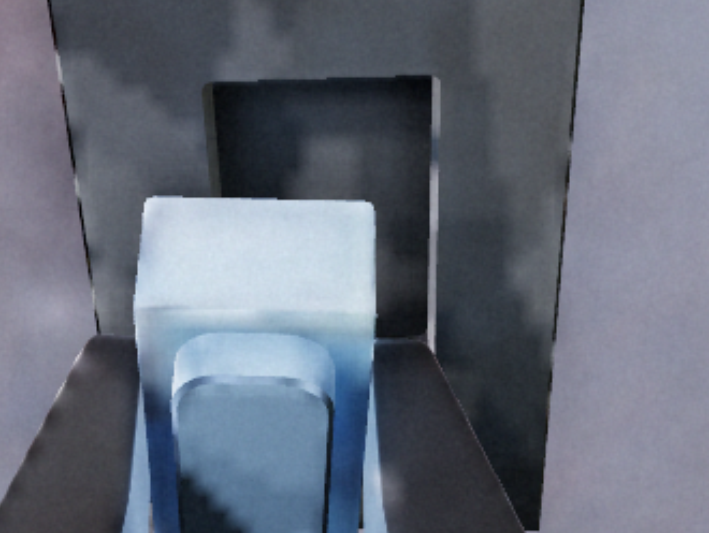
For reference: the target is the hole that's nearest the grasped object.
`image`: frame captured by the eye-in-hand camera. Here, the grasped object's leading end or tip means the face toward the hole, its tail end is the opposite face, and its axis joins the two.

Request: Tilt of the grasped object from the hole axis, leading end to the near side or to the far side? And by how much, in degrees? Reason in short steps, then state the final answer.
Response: Leading end at [258, 343]
10 mm back along its center line: [254, 450]
If it were straight, that would be at [254, 437]
The difference has a component of 14.6 px to the far side
At about 9.86 px/mm, that's 14.6 / 9.86 = 1.5 mm
Its tail end leans asin(1.5 / 10) = 9° that way, so its leading end points to the near side
Final answer: Near side, 9 degrees
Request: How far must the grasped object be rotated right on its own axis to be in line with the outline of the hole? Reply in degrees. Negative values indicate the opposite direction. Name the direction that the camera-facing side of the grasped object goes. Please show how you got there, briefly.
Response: Across its leading end, its midline runs from [155, 339] to [363, 346]
Matched to the hole, that would run from [155, 343] to [363, 343]
So it's rolled about 3° right
Final answer: -3
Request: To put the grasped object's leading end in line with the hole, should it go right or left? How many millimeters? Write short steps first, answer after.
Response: Leading end at [258, 343], hole at [325, 251]
Gap along the axis ≈ 12.0 mm
Pushed straight in, it lands at [263, 247]
Its miss has a component of 61.7 px left
Scale that way ≈ 12.0 px/mm
Offset = 61.7 / 12.0 = 5.1 mm
Final answer: Right, 5.1 mm
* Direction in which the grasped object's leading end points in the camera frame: [0.09, -0.69, 0.72]
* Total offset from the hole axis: 5.1 mm
